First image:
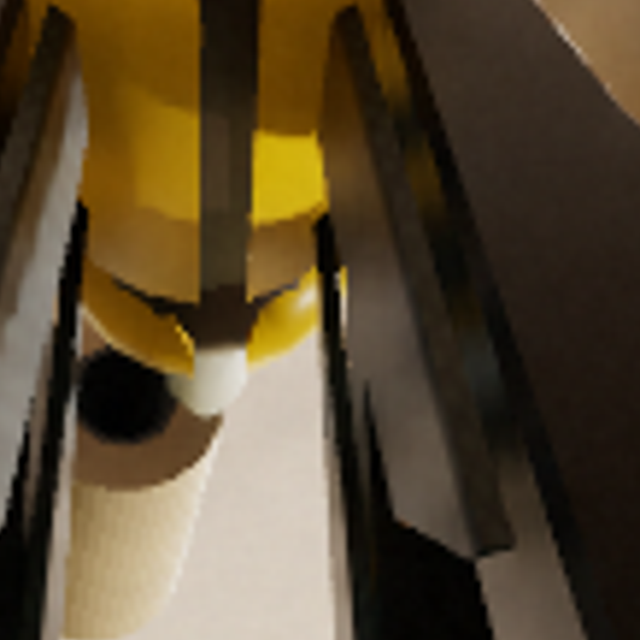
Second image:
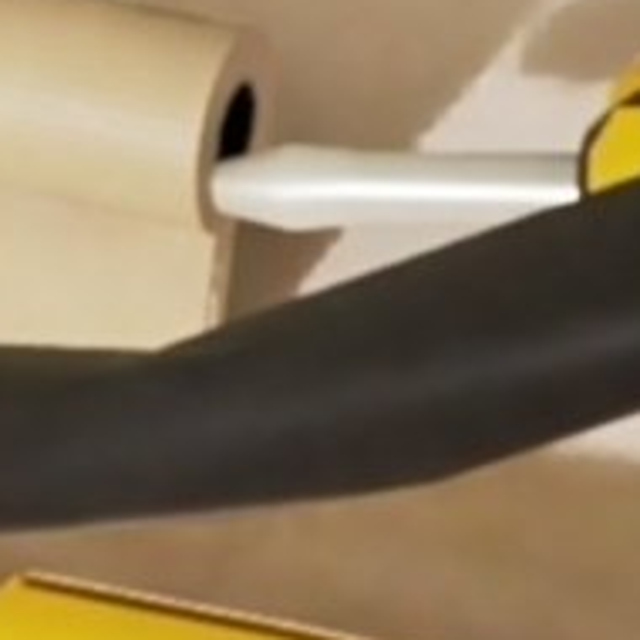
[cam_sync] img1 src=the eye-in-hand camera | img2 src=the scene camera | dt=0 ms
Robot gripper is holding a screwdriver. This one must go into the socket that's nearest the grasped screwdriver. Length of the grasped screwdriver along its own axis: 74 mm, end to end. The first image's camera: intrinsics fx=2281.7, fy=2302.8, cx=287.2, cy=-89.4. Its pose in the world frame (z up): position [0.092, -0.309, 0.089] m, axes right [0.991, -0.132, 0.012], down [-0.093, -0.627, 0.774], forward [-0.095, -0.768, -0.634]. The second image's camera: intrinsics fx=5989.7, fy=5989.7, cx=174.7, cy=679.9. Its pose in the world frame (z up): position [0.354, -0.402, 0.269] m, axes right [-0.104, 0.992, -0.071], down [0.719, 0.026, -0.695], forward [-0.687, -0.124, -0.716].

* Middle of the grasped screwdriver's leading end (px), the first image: [205, 393]
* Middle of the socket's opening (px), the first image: [122, 394]
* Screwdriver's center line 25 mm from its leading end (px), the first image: [206, 256]
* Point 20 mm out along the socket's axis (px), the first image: [155, 239]
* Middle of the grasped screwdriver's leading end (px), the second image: [221, 186]
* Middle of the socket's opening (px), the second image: [236, 131]
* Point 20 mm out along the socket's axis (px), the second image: [527, 194]
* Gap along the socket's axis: 1.2 mm
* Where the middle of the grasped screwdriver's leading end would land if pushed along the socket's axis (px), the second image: [203, 183]
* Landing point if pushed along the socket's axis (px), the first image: [203, 402]
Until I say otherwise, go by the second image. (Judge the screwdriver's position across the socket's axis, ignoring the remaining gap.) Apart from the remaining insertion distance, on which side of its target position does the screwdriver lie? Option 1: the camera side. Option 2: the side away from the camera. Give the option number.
1
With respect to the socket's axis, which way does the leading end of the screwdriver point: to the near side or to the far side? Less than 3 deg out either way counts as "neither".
neither
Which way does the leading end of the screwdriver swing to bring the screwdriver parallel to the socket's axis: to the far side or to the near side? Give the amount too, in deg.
1 deg to the near side
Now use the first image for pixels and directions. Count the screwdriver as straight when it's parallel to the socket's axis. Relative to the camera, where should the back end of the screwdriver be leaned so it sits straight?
Away from the camera
